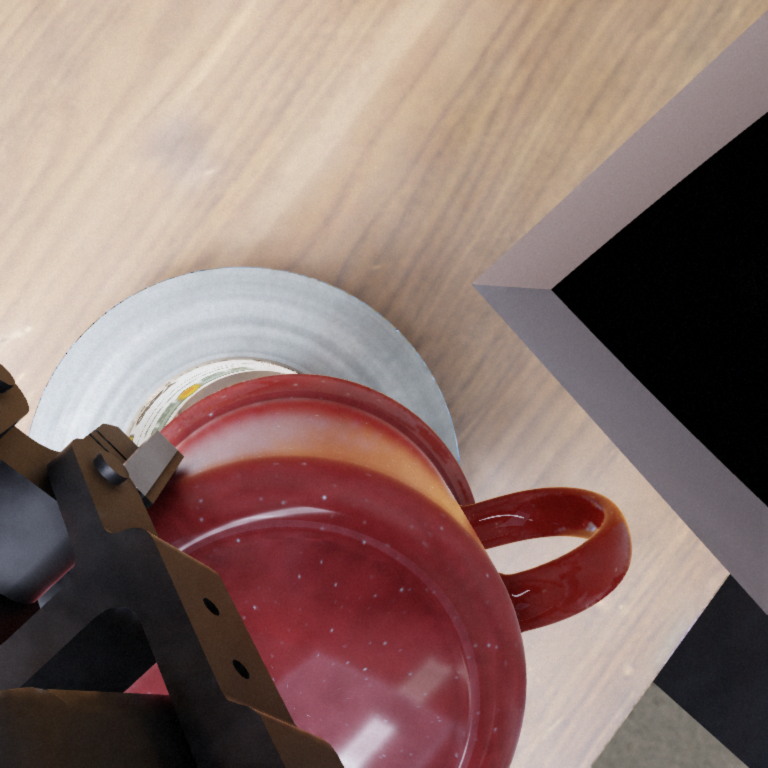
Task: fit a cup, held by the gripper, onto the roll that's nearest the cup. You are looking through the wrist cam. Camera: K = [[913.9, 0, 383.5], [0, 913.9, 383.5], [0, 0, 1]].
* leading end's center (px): (298, 557)
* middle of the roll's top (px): (238, 481)
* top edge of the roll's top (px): (240, 265)
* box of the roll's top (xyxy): [22, 267, 452, 699]
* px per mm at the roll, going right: 3.1
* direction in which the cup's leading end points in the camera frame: [-0.07, -0.12, 0.99]
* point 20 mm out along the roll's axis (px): (228, 484)
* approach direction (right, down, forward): [0.00, 0.06, 1.00]

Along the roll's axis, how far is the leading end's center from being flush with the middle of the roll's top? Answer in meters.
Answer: Hard to tell from nearly end-on: probably 0.0400 to 0.0700 m. A side view would settle it.
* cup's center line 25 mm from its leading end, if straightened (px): (288, 571)
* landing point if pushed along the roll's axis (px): (316, 530)

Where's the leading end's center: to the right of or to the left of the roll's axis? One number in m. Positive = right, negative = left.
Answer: +0.0250

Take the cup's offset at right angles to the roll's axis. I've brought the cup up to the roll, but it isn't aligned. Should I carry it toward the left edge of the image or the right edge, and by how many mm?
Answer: The left edge, 25.0 mm

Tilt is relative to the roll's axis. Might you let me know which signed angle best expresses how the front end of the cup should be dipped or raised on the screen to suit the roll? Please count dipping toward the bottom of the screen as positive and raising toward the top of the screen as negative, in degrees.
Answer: +10°

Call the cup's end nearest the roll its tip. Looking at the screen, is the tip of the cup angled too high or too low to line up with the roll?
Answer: Too high

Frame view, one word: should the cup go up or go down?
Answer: up
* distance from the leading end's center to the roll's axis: 0.0293 m
